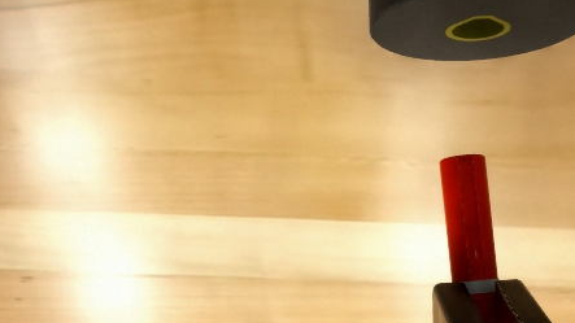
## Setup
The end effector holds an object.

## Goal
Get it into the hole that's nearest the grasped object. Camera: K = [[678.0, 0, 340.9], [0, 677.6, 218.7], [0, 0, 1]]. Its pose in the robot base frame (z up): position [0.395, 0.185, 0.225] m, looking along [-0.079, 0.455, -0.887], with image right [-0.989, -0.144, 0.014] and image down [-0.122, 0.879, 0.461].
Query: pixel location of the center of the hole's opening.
[478, 29]
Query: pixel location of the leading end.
[462, 158]
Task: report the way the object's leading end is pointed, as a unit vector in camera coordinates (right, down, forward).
[-0.09, -0.99, 0.09]
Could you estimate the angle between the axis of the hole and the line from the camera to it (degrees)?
71°
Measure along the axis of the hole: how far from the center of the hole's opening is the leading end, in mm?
32 mm
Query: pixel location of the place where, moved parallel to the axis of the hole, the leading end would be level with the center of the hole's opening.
[458, 31]
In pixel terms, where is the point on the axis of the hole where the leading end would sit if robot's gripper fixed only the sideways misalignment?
[482, 156]
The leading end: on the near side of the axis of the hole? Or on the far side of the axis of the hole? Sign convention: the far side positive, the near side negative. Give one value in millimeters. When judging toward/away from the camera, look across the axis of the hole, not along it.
0
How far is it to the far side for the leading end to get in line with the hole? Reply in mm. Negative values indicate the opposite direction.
0
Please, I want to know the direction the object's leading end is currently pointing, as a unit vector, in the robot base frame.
[0.20, -0.82, -0.54]
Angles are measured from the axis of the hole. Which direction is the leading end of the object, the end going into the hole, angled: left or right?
left
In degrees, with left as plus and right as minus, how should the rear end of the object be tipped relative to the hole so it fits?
+4°
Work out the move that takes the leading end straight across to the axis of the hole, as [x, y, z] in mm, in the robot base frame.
[-4.6, -1.4, 1.1]
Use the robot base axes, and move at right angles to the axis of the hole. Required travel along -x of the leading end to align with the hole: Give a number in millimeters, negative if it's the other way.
5
